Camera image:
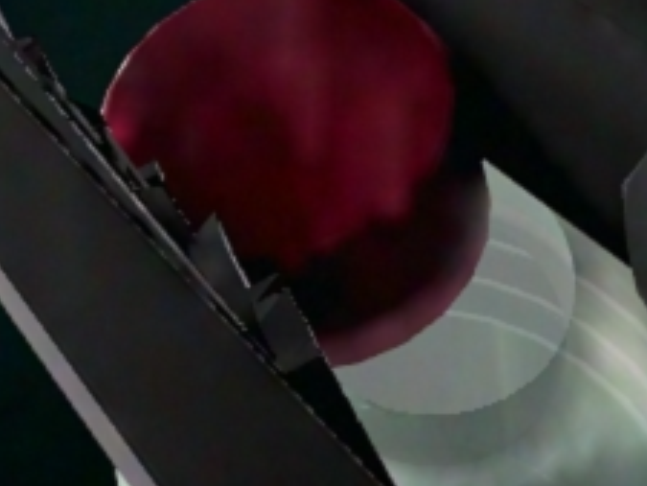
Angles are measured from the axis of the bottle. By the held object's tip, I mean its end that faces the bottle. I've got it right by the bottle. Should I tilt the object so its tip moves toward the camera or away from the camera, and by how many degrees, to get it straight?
Tip away from the camera, 10°

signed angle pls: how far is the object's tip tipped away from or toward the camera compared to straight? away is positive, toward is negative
-10°

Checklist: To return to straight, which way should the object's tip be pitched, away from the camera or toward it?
The tip should be pitched 10° away from the camera.

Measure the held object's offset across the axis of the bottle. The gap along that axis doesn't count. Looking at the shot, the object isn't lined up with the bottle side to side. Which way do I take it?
Right

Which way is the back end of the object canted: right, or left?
It's canted left.

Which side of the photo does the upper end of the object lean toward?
The left.
